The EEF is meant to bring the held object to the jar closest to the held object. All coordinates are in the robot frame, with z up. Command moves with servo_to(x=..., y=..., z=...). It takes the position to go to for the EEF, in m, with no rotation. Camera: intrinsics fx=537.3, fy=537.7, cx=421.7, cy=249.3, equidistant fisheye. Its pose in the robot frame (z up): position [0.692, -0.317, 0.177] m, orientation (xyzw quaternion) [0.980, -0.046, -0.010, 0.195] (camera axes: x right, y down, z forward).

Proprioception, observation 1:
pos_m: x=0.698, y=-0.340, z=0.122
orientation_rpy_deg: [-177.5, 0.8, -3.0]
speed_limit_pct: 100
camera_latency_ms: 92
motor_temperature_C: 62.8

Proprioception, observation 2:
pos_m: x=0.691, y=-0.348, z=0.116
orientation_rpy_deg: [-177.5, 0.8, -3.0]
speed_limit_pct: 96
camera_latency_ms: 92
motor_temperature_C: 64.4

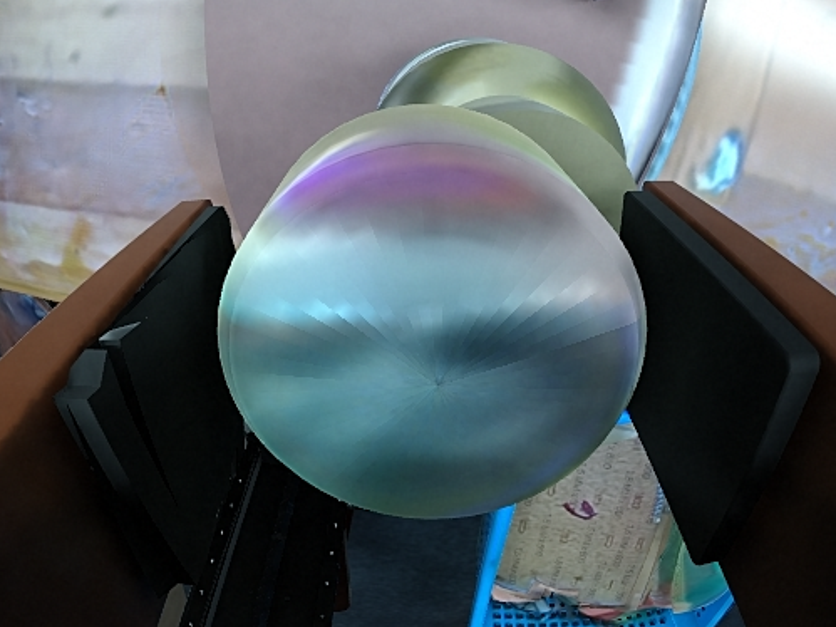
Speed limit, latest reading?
96%

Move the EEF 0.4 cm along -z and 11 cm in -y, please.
servo_to(x=0.691, y=-0.458, z=0.112)

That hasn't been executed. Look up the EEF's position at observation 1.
x=0.698, y=-0.340, z=0.122

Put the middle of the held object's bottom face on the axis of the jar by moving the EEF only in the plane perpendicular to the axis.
servo_to(x=0.706, y=-0.346, z=0.116)
